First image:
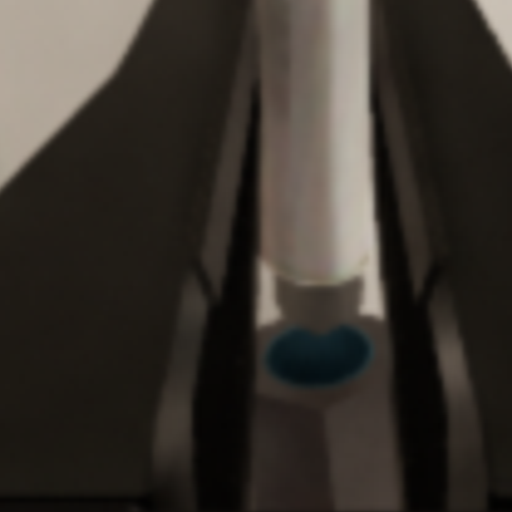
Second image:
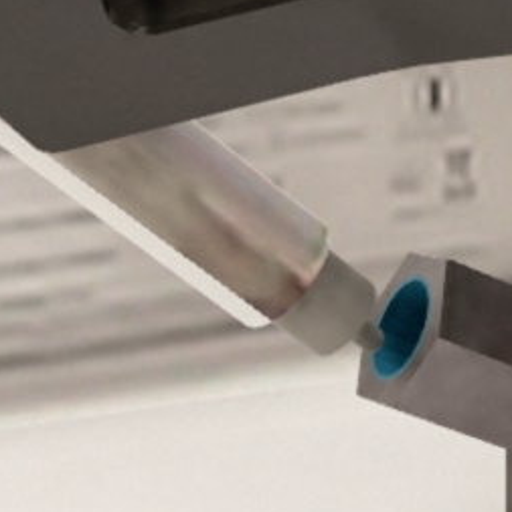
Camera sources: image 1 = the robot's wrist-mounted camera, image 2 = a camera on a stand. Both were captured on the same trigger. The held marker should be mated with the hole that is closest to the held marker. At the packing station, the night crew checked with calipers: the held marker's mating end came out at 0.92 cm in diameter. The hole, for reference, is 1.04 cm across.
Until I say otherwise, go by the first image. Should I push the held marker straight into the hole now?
No. Swing the held marker's back end 3.8° to the left and 14.7° away from the viewer, pivoting on its leading end. Shift the held marker 3.0 mm toward the viewer. Then push it straight in.
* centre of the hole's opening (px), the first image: [318, 353]
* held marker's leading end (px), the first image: [319, 331]
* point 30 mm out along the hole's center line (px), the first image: [288, 87]
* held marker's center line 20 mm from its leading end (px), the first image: [316, 187]
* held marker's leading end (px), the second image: [380, 346]
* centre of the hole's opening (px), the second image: [400, 327]
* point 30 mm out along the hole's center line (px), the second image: [132, 225]
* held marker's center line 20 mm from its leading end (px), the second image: [236, 236]
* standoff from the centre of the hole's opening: 0.6 mm
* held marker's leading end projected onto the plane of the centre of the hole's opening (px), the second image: [385, 348]
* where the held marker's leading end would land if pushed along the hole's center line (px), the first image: [320, 336]
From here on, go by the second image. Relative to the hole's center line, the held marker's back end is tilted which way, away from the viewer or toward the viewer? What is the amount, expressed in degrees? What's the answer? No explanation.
3.4° toward
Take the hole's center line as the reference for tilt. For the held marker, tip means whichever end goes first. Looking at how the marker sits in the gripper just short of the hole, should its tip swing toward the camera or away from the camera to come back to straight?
Its tip should swing 3.4° toward the camera.
